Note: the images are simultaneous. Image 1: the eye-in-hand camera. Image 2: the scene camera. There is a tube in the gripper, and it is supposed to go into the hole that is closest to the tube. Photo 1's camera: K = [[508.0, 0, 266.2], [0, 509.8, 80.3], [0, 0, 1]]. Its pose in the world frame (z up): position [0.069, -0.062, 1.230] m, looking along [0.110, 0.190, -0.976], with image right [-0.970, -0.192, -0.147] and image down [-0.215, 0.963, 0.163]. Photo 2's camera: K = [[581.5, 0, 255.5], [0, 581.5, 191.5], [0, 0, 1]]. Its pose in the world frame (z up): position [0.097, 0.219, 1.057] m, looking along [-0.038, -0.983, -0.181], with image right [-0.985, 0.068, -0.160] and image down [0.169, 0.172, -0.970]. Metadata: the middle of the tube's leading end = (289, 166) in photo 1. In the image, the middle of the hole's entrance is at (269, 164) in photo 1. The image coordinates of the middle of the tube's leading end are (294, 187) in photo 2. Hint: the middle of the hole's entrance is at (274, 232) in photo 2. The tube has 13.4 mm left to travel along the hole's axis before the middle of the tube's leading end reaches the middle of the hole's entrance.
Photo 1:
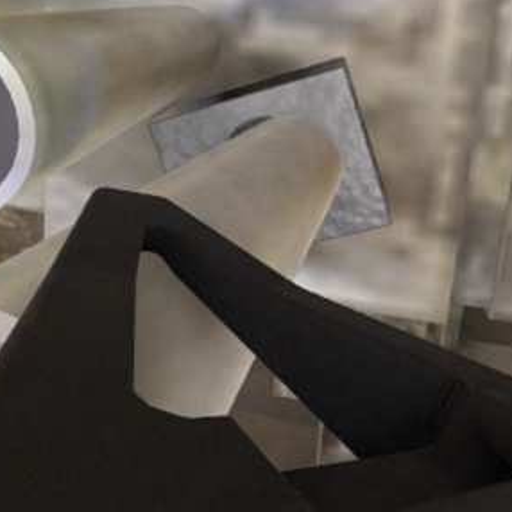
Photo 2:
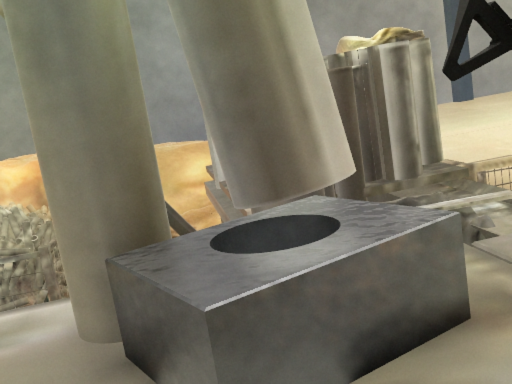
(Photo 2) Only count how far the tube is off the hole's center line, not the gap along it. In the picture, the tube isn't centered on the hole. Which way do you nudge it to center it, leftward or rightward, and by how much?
Leftward, 9 mm
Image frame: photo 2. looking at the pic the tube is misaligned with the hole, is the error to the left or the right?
to the right
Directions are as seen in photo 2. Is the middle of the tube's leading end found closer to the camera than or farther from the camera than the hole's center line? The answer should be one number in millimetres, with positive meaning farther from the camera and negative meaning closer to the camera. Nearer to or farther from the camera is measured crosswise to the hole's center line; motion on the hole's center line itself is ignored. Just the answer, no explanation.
7
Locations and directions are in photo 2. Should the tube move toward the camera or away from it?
toward
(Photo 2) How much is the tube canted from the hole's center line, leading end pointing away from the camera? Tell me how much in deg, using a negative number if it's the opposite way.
-3
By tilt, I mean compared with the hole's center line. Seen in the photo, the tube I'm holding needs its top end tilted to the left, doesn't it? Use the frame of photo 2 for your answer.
No
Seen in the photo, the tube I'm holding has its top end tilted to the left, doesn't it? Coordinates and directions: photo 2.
Yes
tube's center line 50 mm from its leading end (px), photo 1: (256, 201)
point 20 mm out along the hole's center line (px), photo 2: (265, 177)
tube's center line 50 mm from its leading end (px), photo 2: (252, 52)
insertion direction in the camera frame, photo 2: [0.16, 0.97, 0.18]
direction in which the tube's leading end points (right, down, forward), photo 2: [0.30, 0.95, 0.12]
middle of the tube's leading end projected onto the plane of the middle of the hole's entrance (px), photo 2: (299, 223)
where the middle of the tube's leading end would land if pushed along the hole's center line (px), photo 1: (292, 157)
